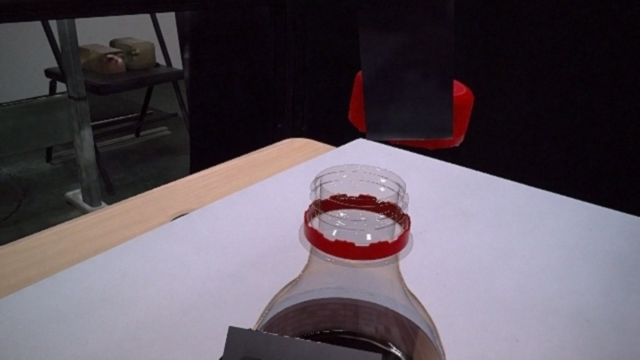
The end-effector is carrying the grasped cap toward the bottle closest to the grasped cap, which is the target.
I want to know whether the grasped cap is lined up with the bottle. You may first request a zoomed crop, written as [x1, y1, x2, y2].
[270, 0, 590, 320]
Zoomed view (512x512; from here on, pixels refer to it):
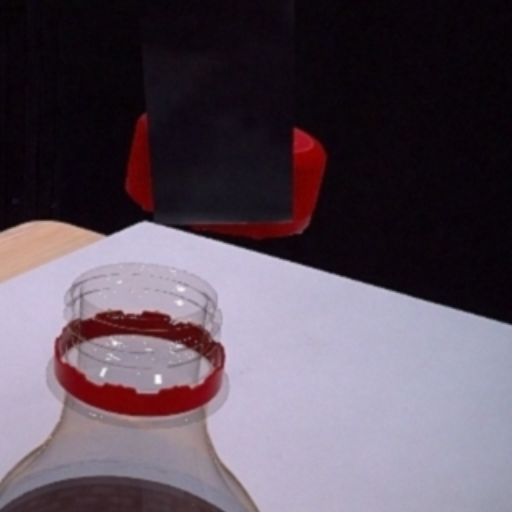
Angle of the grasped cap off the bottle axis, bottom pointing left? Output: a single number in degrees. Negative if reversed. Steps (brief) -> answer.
Bottom at (216, 203)
10 mm back along its center line: (229, 143)
If it were straight, that would be at (223, 142)
The difference has a component of 6.7 px right
At about 6.47 px/mm, that's 6.7 / 6.47 = 1.0 mm
Its rear end leans asin(1.0 / 10) = 6° that way, so its bottom points left
=> +6
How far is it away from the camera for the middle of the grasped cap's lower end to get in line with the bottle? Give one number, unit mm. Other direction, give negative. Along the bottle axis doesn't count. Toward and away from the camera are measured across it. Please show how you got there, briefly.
Bottom at (216, 203), bottle at (144, 290)
Gap along the axis ≈ 16.7 mm
Pushed straight on, it lands at (205, 296)
Its miss has a component of 0.6 px towards the camera
Scale that way ≈ 2.4 px/mm
Offset = 0.6 / 2.4 = 0.2 mm
=> +0.2
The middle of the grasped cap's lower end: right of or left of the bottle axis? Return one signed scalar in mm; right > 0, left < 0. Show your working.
Bottom at (216, 203), bottle at (144, 290)
Gap along the axis ≈ 16.7 mm
Pushed straight on, it lands at (205, 296)
Its miss has a component of 61.3 px right
Scale that way ≈ 5.92 px/mm
Offset = 61.3 / 5.92 = 10.4 mm
=> +10.4
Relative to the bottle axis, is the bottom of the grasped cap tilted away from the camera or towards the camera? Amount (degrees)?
0°
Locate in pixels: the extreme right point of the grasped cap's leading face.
(308, 220)
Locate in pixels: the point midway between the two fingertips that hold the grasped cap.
(231, 172)
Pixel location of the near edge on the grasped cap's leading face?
(216, 235)
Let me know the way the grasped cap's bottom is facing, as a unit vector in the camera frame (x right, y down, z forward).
[-0.14, 0.89, 0.43]
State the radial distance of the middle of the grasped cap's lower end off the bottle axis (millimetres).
10.4 mm
